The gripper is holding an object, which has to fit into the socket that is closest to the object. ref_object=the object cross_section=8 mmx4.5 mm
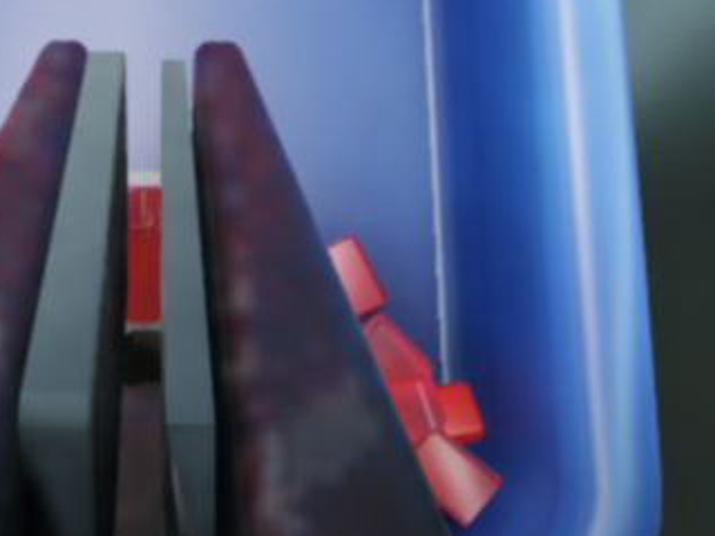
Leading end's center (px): (143, 299)
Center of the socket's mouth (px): (145, 357)
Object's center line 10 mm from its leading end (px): (142, 218)
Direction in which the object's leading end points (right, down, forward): [0.00, 0.84, 0.54]
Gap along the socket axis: 7.0 mm
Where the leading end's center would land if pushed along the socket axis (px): (145, 358)
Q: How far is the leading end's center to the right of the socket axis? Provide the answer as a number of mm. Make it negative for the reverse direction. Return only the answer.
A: 0.0
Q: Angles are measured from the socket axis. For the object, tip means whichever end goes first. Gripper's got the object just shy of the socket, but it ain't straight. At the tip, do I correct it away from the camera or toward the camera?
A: Toward
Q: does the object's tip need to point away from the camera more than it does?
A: no
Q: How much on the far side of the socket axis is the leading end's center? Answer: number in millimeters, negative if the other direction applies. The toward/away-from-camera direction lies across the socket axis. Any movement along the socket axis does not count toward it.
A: -0.1
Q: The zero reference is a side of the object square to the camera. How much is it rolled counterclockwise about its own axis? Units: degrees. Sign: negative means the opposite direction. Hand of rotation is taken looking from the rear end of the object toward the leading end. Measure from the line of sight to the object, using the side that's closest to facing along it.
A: -2
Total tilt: 9 deg
